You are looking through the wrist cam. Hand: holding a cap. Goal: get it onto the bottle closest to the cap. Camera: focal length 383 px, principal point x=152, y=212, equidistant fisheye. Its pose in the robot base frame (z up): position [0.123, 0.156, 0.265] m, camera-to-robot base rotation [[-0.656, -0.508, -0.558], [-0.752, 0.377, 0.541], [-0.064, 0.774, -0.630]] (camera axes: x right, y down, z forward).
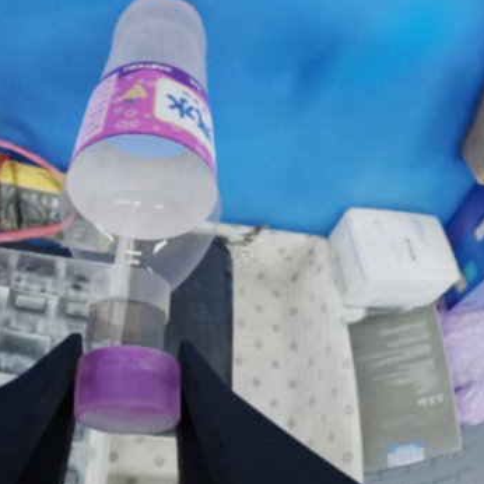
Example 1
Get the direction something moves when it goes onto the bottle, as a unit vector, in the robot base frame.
[0.00, 0.00, -1.00]
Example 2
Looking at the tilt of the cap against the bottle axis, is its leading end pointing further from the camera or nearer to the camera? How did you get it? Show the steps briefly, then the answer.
If it were straight, the cap would be seen about 75° from end-on
It's seen about 65° from end-on
Its back end leans 75 - 65 = 10° nearer to the camera, so its leading end points further from the camera
Final answer: further
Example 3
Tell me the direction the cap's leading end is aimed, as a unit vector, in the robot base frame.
[-0.08, 0.16, -0.98]
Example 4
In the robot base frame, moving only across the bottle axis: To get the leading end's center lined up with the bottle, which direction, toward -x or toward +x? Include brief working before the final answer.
Move to the right ≈ -1.9 mm, along [-0.72, -0.69, 0.00]
Move further from the camera ≈ 0.3 mm, along [-0.69, 0.72, 0.00]
x: -1.9 × -0.72 + 0.3 × -0.69 = 1.2 mm
Final answer: +x
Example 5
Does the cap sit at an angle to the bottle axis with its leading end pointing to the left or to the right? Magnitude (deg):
3° left
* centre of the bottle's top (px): x=123, y=352
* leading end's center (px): x=128, y=368
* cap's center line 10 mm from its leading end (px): x=127, y=399
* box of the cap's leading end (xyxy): [77, 344, 179, 387]
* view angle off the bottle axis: 72°
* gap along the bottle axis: 5.2 mm
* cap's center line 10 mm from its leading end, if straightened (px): x=125, y=401
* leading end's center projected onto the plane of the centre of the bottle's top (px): x=130, y=352
